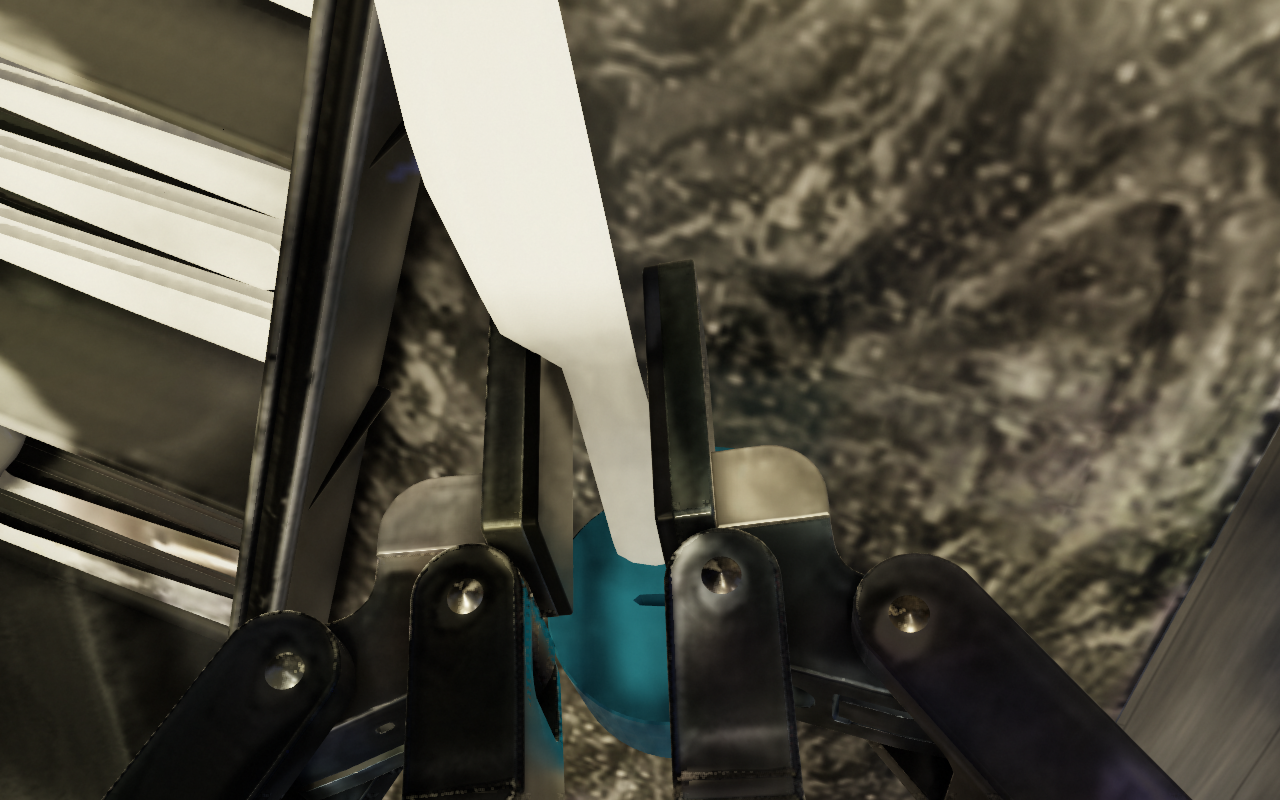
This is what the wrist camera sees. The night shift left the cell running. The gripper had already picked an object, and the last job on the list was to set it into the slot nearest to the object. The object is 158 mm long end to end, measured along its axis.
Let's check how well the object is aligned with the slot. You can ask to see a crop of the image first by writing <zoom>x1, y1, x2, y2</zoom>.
<zoom>570, 430, 780, 640</zoom>
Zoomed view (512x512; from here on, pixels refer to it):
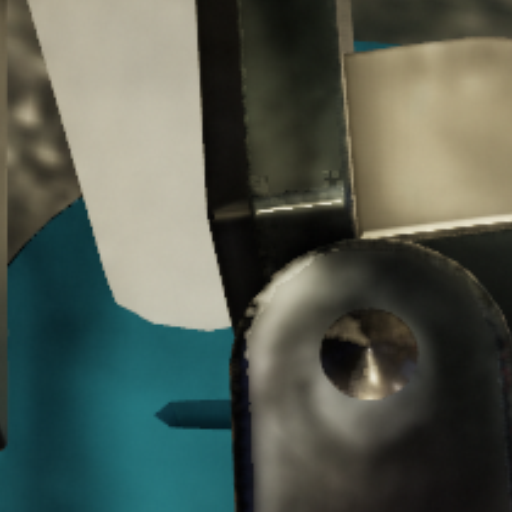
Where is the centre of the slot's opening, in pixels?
(240, 414)
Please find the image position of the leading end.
(210, 320)
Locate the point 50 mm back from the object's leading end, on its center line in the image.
(117, 64)
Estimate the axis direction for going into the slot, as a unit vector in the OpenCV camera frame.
[0.14, 0.49, 0.86]
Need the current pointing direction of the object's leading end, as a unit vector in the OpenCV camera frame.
[0.12, 0.42, 0.90]
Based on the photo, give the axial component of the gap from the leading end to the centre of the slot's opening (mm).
18.6 mm
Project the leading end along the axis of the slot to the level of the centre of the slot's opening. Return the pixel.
(240, 409)
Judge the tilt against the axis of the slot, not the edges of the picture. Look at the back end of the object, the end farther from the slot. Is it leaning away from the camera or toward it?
Toward it
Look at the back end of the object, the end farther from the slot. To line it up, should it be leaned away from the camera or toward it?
Away
